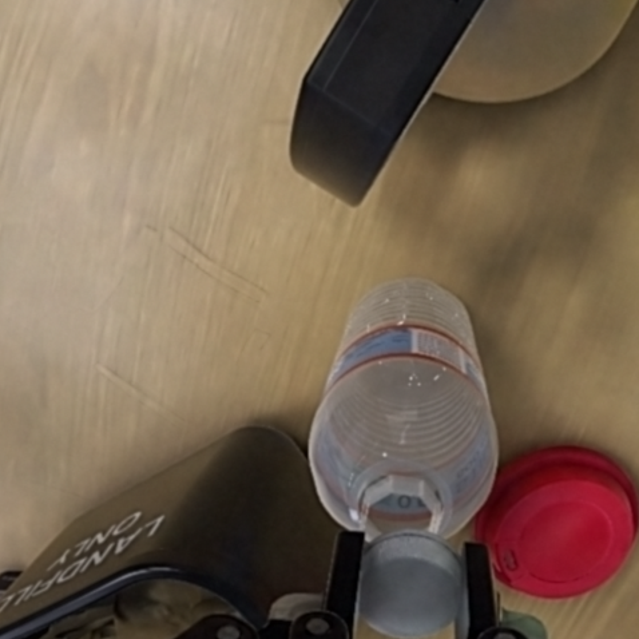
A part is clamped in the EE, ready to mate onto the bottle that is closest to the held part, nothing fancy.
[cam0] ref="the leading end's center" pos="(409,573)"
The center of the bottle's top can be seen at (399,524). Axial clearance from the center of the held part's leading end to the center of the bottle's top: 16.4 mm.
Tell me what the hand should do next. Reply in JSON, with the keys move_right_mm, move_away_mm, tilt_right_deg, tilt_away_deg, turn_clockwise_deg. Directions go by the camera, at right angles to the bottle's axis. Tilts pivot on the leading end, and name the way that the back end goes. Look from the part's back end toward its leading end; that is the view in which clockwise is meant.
{"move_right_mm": -3.3, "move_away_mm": -5.6, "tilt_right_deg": 1, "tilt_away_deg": -1, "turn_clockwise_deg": 0}
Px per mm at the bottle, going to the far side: 3.0
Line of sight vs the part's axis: 35°
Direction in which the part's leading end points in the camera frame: [0.04, -0.25, 0.97]
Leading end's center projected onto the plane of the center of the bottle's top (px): (410,541)
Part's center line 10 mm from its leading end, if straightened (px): (409,594)
